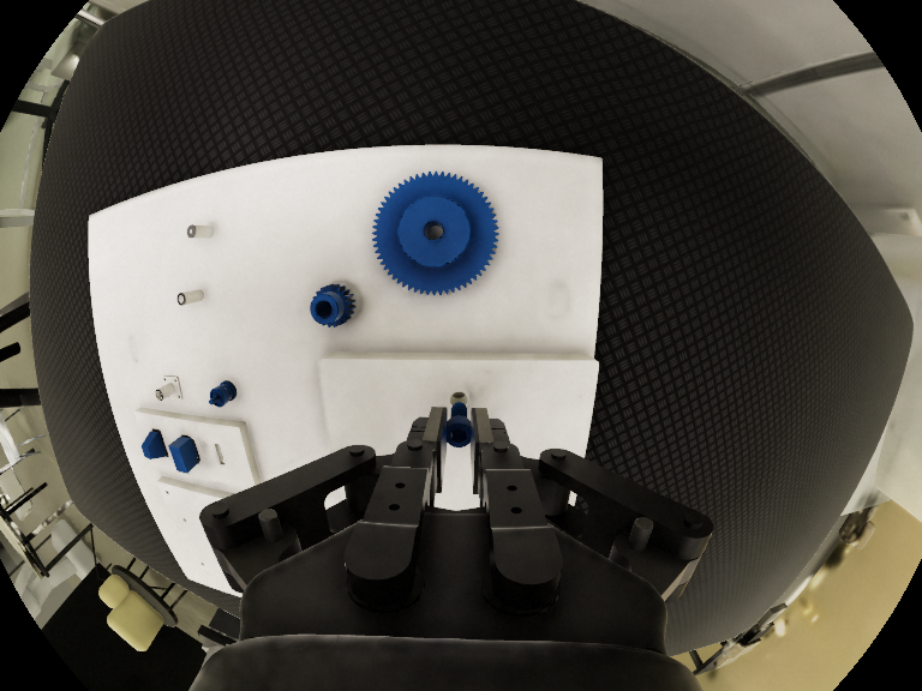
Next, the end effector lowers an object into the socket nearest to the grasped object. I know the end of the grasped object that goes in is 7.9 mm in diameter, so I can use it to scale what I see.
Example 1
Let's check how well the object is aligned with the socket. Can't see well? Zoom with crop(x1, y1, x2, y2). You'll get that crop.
crop(400, 340, 530, 470)
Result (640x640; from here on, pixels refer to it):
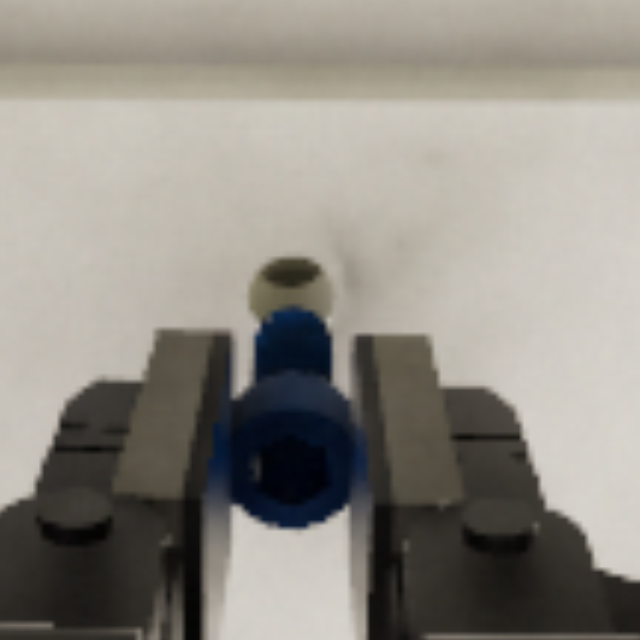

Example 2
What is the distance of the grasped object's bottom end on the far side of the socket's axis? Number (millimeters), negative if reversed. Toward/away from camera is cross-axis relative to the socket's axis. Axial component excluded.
2

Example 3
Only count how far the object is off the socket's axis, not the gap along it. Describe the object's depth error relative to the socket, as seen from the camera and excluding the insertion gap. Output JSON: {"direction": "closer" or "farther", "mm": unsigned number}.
{"direction": "farther", "mm": 2}

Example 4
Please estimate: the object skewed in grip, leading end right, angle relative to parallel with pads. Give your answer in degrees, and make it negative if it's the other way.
-1

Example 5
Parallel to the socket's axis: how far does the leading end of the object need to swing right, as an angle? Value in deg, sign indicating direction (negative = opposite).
-1
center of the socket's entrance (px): (291, 296)
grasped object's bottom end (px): (292, 340)
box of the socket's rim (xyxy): [248, 258, 333, 334]
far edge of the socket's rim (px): (292, 335)
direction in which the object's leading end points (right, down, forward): [0.00, -0.25, 0.97]
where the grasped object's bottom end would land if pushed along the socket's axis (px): (291, 310)
